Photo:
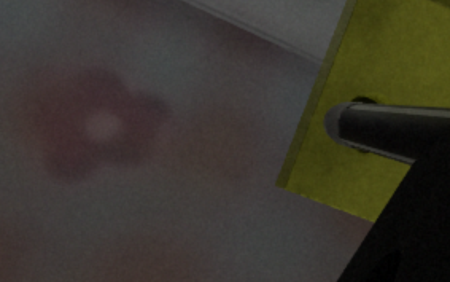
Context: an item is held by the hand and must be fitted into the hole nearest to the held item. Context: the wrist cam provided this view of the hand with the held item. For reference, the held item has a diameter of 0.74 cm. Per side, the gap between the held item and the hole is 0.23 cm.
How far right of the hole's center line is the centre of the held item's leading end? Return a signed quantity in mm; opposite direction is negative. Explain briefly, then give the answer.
Leading end at [341, 122], hole at [372, 123]
Gap along the axis ≈ 12.3 mm
Pushed straight in, it lands at [329, 124]
Its miss has a component of 43.6 px left
Scale that way ≈ 5.14 px/mm
Offset = 43.6 / 5.14 = 8.5 mm
Answer: -8.5
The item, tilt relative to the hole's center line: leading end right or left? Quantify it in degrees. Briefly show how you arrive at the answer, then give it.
Leading end at [341, 122]
50 mm back along its center line: [421, 137]
If it were straight, that would be at [422, 111]
The difference has a component of 0.7 px left
At about 8.25 px/mm, that's 0.7 / 8.25 = 0.1 mm
Its rear end leans asin(0.1 / 50) = 0° that way
Answer: 0°
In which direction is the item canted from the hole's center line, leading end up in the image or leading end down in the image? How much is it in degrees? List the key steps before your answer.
Leading end at [341, 122]
50 mm back along its center line: [421, 137]
If it were straight, that would be at [422, 111]
The difference has a component of 26.1 px down in the image
At about 8.62 px/mm, that's 26.1 / 8.62 = 3.0 mm
Its rear end leans asin(3.0 / 50) = 3° that way, so its leading end points up in the image
Answer: up, 3°
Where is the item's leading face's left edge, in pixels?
[322, 122]
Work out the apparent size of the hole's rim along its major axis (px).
63 px
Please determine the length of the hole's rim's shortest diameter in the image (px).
60 px
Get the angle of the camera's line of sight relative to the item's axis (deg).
11°
